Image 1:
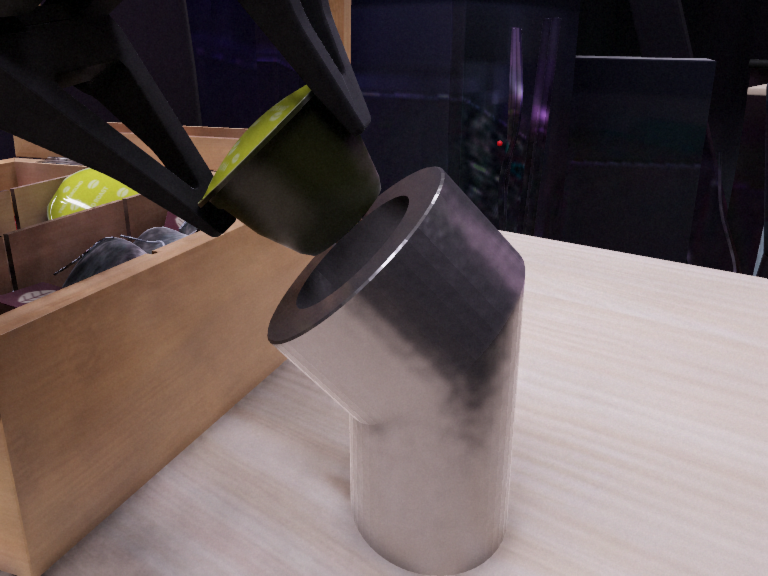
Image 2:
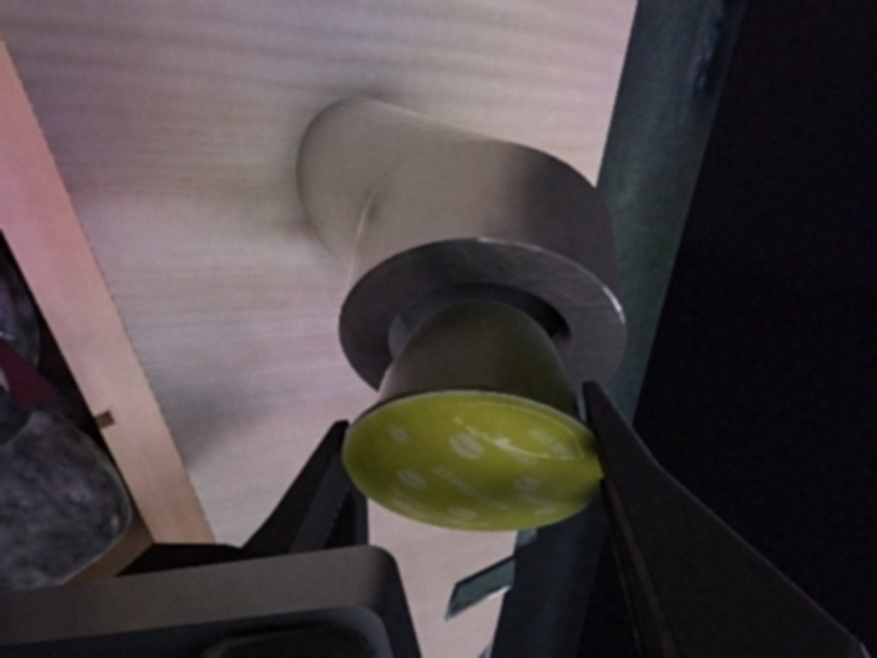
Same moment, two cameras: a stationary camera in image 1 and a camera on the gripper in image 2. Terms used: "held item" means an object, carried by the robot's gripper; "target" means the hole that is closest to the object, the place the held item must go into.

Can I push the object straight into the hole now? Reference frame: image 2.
No. Shift the object 8.7 mm farther from the camera. Then push it straight in.
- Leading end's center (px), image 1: (348, 223)
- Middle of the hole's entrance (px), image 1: (351, 250)
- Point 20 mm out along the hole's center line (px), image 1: (302, 202)
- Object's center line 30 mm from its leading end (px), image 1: (275, 150)
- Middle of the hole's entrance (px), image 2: (479, 347)
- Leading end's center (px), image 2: (481, 340)
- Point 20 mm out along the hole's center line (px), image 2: (476, 414)
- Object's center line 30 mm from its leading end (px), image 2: (474, 450)
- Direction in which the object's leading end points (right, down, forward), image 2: [0.08, -0.74, 0.66]
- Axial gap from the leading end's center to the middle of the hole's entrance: 5.1 mm
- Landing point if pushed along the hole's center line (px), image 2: (481, 323)
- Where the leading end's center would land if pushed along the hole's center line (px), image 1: (359, 235)
